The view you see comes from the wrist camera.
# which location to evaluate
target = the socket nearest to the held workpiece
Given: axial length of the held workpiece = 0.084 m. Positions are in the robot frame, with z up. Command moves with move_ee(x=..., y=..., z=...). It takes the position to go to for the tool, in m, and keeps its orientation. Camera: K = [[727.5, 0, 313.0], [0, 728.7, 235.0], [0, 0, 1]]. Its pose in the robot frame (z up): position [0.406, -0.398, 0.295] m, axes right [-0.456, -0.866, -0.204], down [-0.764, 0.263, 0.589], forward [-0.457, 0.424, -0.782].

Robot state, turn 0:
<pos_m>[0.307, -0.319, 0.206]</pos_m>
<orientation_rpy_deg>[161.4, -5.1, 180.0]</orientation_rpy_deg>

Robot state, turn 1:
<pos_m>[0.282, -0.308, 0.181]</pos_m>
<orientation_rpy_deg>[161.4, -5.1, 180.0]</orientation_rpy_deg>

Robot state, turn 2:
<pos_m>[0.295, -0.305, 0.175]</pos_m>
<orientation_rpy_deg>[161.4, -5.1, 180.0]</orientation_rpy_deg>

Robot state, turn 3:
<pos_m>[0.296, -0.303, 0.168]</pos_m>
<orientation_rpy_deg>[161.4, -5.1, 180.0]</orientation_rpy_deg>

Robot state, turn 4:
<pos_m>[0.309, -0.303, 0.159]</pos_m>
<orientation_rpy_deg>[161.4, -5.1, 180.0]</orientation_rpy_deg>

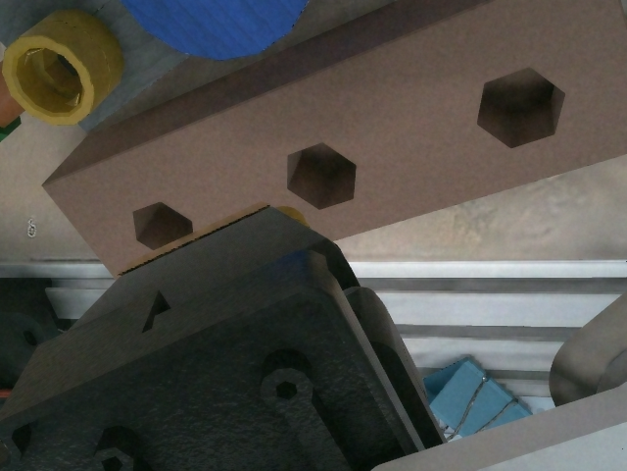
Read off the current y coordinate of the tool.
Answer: -0.303 m
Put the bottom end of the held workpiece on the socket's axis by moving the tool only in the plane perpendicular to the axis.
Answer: move_ee(x=0.303, y=-0.306, z=0.159)
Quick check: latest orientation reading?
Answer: [161.4, -5.1, 180.0]
